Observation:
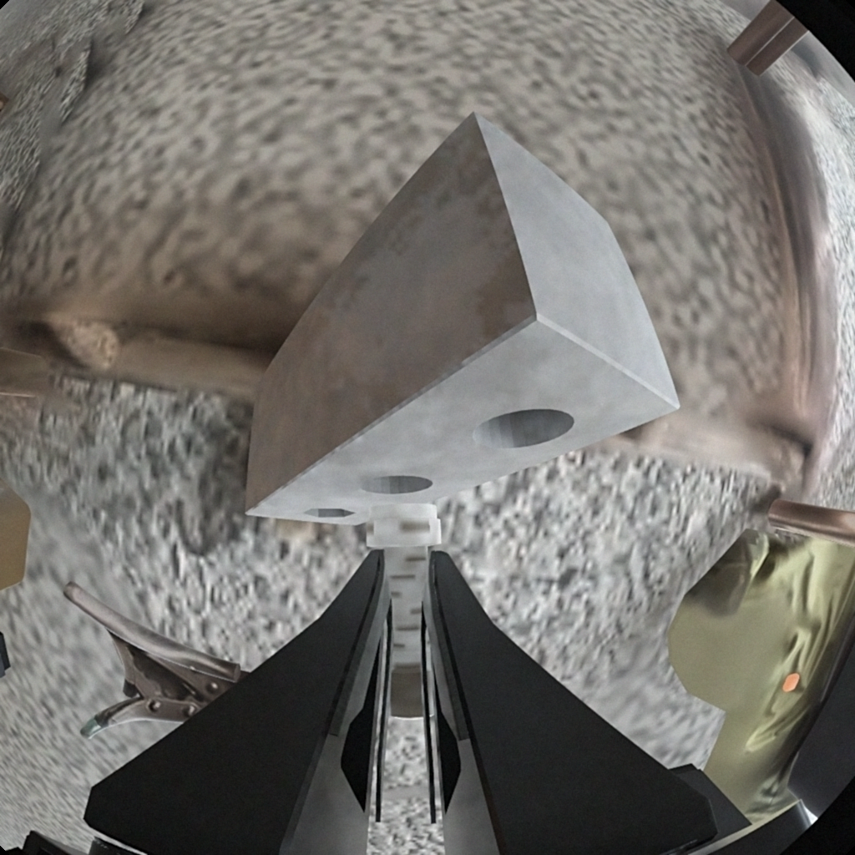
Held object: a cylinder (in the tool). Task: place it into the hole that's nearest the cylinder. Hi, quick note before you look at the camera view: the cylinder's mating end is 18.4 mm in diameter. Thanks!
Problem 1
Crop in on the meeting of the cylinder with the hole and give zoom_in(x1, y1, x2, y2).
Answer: zoom_in(230, 430, 580, 780)
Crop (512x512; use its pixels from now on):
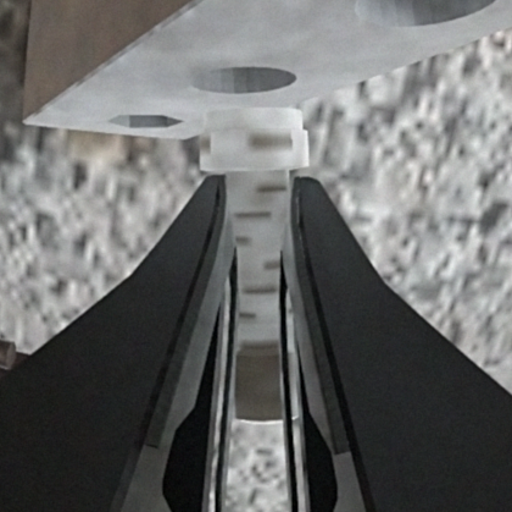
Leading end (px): (252, 111)
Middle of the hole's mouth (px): (242, 81)
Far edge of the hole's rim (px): (243, 93)
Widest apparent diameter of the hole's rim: 108 px
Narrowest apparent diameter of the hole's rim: 27 px
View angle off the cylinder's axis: 83.0 degrees
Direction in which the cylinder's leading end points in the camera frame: [-0.05, -0.95, 0.31]
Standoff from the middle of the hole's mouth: 0.007 m
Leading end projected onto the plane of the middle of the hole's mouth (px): (250, 71)
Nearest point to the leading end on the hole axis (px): (244, 118)
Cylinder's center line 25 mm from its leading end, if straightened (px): (259, 255)
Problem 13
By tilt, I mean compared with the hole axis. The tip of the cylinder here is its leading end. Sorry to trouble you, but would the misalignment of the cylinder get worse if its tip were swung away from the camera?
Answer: No
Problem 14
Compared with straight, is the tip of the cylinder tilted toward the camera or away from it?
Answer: The tip is tilted 4.5° toward the camera.
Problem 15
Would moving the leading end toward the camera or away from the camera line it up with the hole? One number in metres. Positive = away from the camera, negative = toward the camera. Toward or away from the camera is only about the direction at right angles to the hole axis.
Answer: 0.007
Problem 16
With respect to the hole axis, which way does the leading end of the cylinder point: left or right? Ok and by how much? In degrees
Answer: 0.5 degrees right
